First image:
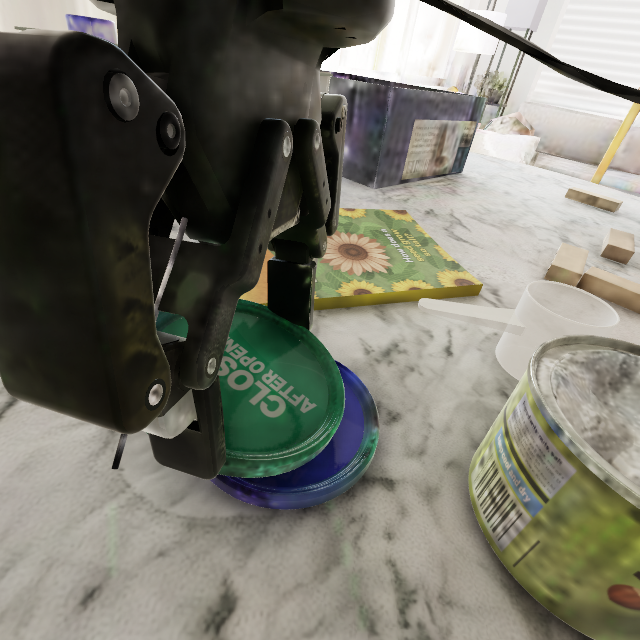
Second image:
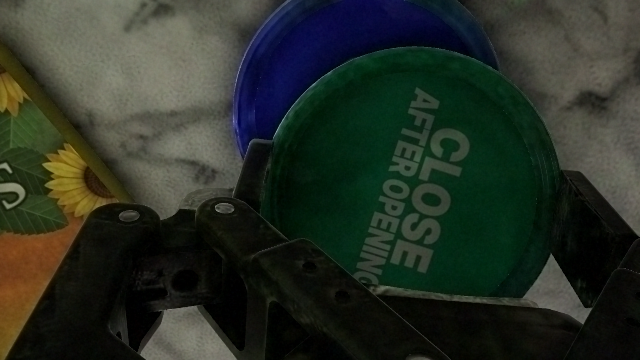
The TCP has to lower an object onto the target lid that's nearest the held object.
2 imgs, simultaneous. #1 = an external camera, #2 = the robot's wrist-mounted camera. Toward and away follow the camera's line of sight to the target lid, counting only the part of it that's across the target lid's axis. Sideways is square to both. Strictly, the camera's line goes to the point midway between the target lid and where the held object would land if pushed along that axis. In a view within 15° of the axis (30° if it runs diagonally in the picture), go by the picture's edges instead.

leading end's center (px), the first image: (242, 376)
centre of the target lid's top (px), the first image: (287, 406)
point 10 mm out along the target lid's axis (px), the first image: (289, 391)
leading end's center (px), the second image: (408, 198)
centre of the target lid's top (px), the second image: (370, 118)
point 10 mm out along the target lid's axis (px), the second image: (376, 128)
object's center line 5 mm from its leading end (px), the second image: (412, 201)
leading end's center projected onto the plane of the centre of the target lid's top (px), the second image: (395, 171)
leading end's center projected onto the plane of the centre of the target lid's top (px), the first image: (242, 410)
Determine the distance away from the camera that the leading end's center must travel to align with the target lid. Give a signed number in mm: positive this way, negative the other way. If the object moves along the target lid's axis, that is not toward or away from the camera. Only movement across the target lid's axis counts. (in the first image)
+3
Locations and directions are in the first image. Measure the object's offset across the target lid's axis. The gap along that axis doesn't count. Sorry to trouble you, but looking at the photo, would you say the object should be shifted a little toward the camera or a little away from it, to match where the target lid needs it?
away
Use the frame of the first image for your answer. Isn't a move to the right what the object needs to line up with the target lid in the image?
Yes
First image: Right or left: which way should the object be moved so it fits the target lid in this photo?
right
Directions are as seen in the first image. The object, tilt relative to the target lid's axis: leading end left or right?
left
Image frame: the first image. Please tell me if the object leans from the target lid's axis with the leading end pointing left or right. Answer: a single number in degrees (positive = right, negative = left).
-15
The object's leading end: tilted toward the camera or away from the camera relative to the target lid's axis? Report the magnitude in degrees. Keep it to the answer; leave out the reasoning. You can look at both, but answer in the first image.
away, 2°
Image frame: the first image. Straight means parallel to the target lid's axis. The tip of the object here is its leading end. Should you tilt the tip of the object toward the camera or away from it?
toward
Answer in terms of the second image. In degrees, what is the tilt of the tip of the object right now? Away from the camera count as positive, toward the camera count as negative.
+15°
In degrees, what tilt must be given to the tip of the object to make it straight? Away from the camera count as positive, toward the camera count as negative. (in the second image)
-15°
